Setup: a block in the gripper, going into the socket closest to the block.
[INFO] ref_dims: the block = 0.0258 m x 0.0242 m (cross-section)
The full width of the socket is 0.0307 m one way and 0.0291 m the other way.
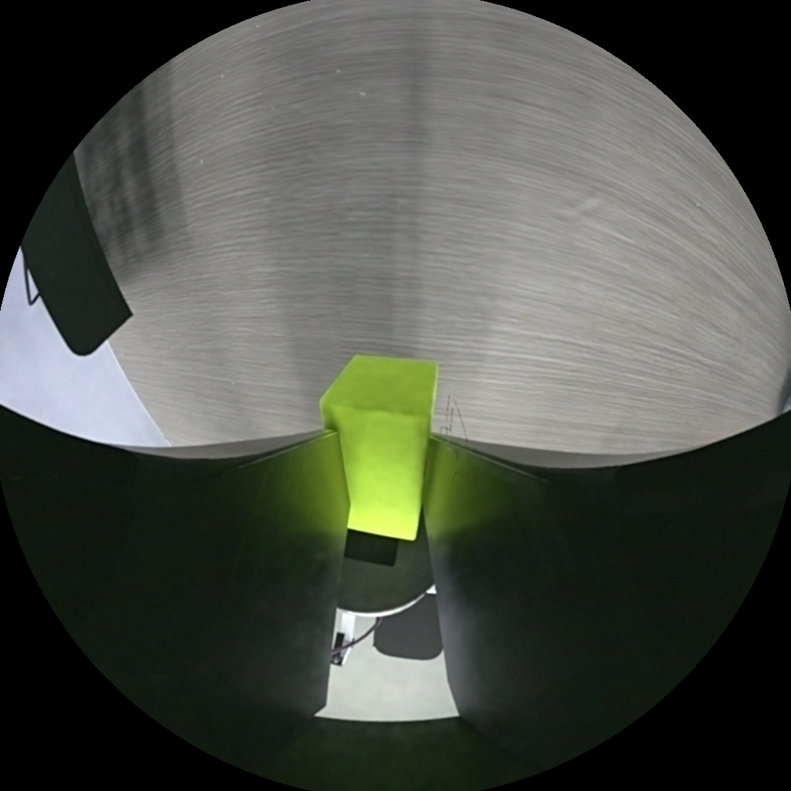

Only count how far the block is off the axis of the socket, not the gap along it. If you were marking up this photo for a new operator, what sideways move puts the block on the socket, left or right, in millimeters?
Left, 8.6 mm
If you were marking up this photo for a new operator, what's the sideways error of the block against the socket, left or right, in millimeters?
Right, 8.6 mm
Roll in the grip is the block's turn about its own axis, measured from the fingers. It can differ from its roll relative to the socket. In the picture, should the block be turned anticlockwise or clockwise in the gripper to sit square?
anticlockwise
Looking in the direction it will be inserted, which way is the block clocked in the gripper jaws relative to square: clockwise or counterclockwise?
Clockwise
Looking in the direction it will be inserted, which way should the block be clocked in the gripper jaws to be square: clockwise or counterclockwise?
Counterclockwise
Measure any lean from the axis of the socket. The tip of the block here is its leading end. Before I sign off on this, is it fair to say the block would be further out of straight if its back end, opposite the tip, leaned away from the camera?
Yes
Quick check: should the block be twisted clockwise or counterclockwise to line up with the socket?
counterclockwise
